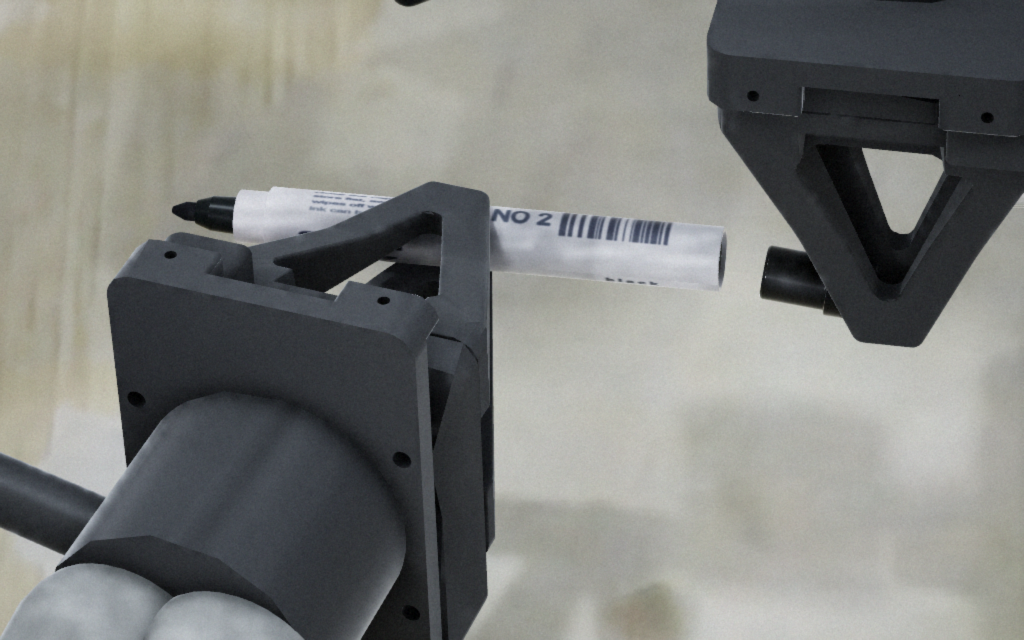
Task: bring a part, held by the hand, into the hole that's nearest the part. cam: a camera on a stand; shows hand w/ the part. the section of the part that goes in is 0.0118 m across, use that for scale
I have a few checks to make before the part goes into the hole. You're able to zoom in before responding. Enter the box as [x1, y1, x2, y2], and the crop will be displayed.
[700, 190, 850, 340]
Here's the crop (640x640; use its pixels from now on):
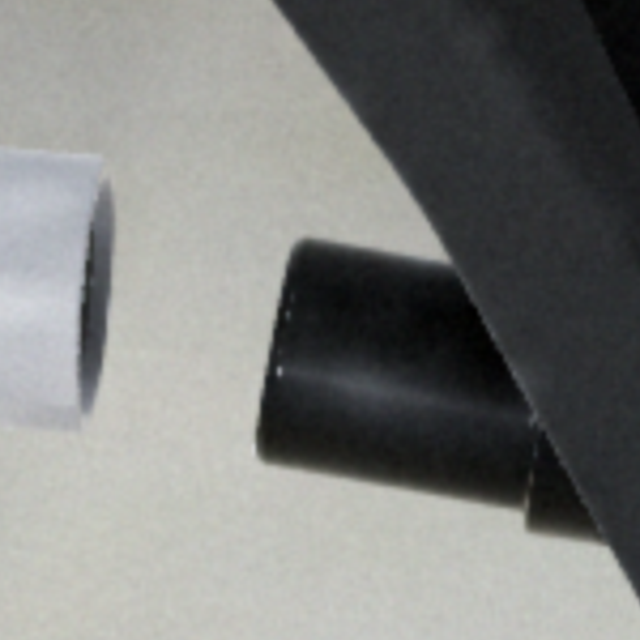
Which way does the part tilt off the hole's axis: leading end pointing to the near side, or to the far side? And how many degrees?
near side, 4.1 degrees
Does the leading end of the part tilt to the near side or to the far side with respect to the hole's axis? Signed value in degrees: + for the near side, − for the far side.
4.1
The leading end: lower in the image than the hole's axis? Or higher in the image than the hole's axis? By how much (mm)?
lower, 1.8 mm
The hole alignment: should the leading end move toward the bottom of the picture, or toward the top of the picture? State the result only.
up
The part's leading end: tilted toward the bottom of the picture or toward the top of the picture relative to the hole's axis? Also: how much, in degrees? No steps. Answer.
up, 5.2 degrees
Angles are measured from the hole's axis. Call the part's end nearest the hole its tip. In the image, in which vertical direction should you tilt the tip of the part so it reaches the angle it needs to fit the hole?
Down
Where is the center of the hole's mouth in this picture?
(96, 296)
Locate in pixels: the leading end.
(273, 348)
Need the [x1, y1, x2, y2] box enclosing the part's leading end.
[251, 233, 294, 462]
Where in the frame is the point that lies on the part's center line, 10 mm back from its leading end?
(468, 383)
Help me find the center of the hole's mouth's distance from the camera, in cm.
84.3 cm
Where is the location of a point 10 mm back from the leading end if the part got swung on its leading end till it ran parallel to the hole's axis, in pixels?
(470, 365)
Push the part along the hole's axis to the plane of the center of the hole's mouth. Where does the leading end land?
(101, 332)
